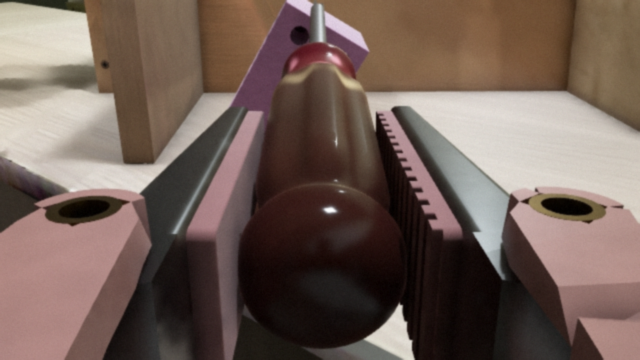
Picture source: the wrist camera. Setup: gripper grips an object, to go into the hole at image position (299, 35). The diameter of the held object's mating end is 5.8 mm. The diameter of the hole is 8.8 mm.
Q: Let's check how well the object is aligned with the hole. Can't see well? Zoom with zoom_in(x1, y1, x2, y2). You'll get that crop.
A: zoom_in(270, 0, 370, 100)
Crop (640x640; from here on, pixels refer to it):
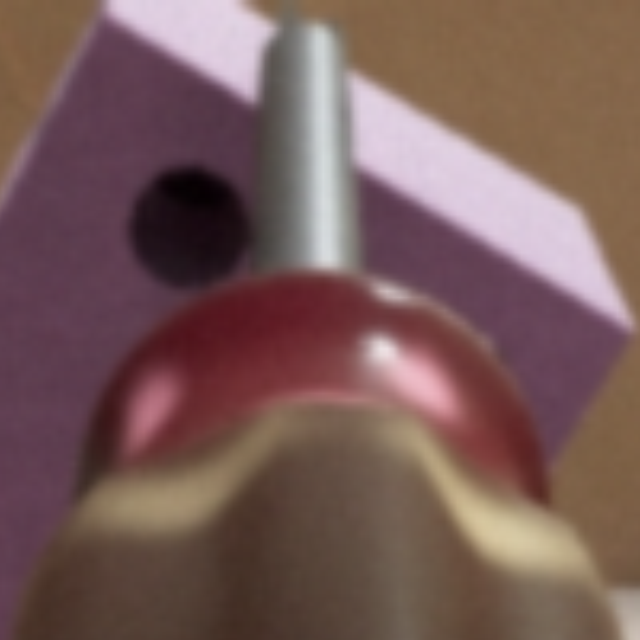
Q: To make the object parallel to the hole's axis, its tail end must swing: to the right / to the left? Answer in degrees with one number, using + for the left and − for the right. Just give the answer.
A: 0
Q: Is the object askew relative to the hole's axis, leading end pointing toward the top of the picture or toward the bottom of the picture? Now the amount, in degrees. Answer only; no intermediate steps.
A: up, 4 deg
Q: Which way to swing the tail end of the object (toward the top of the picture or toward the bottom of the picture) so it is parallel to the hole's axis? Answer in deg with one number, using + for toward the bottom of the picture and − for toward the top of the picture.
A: -4
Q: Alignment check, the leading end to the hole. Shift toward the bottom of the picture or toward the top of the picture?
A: down
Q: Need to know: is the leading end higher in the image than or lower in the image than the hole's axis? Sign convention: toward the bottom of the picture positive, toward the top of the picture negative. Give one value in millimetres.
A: -15.2
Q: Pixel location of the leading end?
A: (303, 39)
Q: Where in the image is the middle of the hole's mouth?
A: (189, 229)
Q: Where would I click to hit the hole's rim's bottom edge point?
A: (190, 291)
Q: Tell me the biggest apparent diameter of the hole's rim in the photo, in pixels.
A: 124 px
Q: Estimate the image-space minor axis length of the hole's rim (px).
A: 119 px
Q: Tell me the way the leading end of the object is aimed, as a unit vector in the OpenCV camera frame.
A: [-0.01, -0.47, 0.88]
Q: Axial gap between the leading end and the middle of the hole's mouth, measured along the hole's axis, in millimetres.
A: Unclear from nearly end-on: about 0 to 25 mm. A look from the side would settle it.
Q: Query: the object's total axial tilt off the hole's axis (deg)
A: 4 deg
